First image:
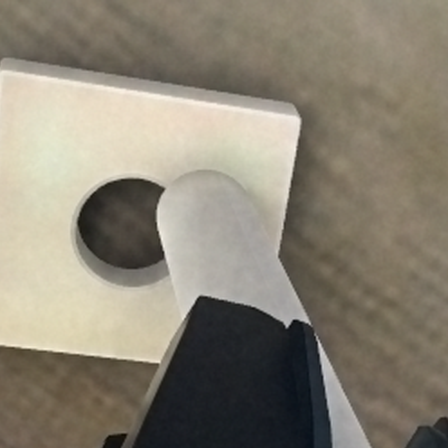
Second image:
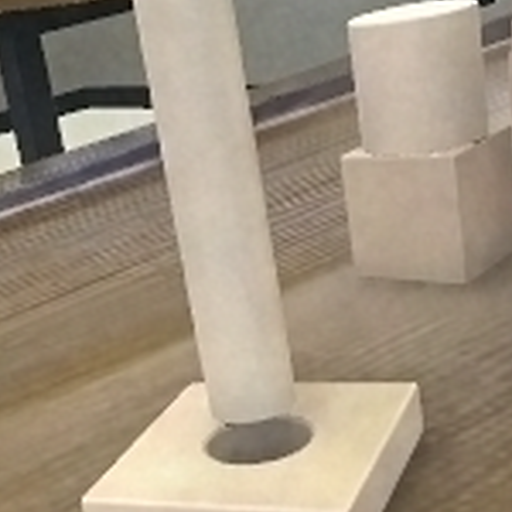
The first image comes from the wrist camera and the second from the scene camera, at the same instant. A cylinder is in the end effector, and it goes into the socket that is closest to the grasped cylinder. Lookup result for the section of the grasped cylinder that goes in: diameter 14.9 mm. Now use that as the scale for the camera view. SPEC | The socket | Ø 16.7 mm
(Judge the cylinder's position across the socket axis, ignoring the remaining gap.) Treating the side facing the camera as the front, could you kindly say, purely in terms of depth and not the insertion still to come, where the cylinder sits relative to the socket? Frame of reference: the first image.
In front of it
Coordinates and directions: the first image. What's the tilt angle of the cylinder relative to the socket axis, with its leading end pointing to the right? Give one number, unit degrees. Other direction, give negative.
-1
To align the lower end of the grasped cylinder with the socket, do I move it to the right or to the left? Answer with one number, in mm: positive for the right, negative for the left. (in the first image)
-11.3
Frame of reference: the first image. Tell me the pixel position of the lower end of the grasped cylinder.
[205, 216]
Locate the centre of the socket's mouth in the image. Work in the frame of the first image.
[132, 233]
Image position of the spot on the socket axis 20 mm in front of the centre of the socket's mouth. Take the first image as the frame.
[136, 274]
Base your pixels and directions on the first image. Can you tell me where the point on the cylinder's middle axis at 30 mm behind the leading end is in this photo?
[223, 275]
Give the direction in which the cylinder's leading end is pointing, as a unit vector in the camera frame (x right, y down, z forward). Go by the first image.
[-0.18, -0.39, 0.90]
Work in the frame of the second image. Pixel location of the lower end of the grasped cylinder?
[253, 405]
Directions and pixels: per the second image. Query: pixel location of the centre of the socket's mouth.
[258, 438]
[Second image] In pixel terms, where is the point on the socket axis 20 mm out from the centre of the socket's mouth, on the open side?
[239, 323]
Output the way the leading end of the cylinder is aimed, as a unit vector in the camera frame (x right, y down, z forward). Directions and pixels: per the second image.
[0.20, 0.92, 0.34]
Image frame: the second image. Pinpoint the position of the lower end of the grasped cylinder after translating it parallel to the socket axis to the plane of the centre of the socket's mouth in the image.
[254, 410]
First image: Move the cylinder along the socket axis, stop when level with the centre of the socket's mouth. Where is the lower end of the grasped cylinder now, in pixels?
[204, 214]
